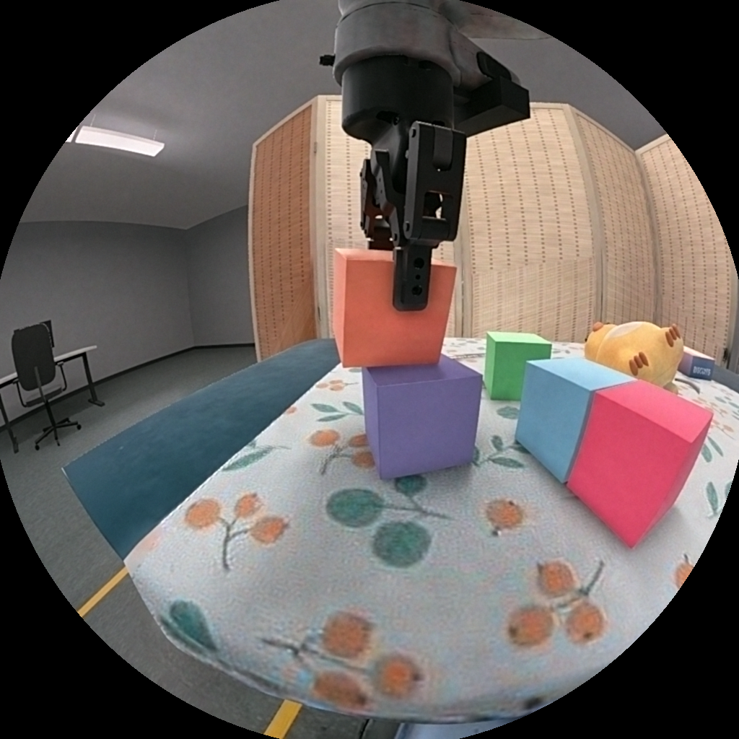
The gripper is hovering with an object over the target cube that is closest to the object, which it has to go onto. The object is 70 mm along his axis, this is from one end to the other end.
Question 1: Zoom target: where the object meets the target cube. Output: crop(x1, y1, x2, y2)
crop(250, 100, 580, 430)
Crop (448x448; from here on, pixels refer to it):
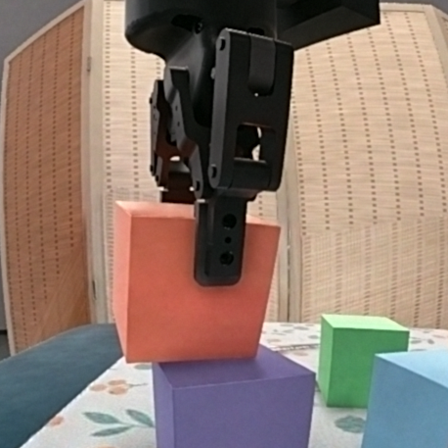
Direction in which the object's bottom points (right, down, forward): [-0.07, 0.86, 0.51]
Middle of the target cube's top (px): (224, 359)
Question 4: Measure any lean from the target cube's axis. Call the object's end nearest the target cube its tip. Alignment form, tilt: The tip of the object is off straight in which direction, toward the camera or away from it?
The tip is off straight by 14° away from the camera.
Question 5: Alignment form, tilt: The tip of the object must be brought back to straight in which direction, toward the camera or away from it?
The tip must be brought back 14° toward the camera.
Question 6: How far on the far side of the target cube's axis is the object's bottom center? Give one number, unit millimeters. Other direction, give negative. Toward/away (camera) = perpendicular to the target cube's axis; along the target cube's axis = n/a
20.6
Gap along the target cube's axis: 12.5 mm
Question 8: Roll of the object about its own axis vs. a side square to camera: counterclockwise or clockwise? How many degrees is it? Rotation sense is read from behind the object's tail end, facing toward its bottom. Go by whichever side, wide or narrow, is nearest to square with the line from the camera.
Counterclockwise, 17°
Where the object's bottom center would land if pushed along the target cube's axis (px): (178, 351)
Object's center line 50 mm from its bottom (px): (185, 246)
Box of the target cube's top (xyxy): [150, 341, 317, 388]
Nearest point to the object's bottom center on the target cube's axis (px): (224, 337)
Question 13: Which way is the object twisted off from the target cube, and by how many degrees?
Counterclockwise, 4°
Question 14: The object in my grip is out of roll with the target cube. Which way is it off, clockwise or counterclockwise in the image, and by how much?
Counterclockwise, by 4°.
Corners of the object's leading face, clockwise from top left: (112, 309), (213, 308), (256, 357), (126, 364)
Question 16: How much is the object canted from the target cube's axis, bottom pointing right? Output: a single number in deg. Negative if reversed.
-8
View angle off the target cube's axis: 75°
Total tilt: 16°
